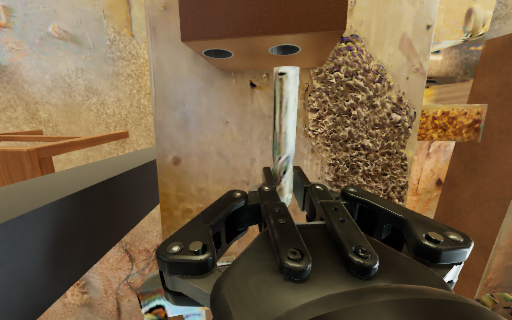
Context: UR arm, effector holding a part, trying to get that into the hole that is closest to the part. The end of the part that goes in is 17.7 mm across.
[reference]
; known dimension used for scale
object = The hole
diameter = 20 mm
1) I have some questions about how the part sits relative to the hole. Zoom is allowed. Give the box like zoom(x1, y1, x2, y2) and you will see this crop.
zoom(220, 10, 350, 140)
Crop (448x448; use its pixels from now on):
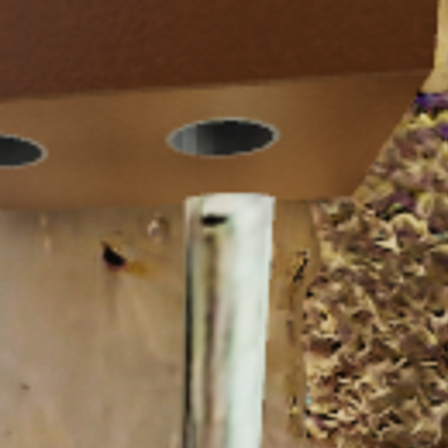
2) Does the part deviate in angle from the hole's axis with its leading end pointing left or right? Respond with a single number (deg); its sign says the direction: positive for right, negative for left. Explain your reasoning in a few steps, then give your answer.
Leading end at (229, 199)
30 mm back along its center line: (223, 350)
If it were straight, that would be at (225, 350)
The difference has a component of 2.5 px left
At about 4.71 px/mm, that's 2.5 / 4.71 = 0.5 mm
Its back end leans asin(0.5 / 30) = 1° that way, so its leading end points right
Answer: +1
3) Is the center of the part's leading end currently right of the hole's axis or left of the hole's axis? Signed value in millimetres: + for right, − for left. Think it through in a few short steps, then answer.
Leading end at (229, 199), hole at (222, 139)
Gap along the axis ≈ 11.3 mm
Pushed straight in, it lands at (230, 140)
Its miss has a component of 8.5 px right
Scale that way ≈ 5.04 px/mm
Offset = 8.5 / 5.04 = 1.7 mm
Answer: +1.7
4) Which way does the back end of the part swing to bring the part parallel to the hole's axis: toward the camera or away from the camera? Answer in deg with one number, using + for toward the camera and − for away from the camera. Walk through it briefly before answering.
If it were straight, the part would be seen about 77° from end-on
It's seen about 83° from end-on
Its back end leans 83 - 77 = 6° away from the camera, so its leading end points toward the camera
Answer: +6
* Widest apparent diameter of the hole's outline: 102 px
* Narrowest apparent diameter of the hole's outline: 34 px
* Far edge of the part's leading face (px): (229, 205)
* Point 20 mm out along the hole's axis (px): (220, 244)
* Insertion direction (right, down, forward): [0.00, -0.98, -0.19]
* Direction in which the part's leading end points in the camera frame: [0.00, -0.96, -0.30]
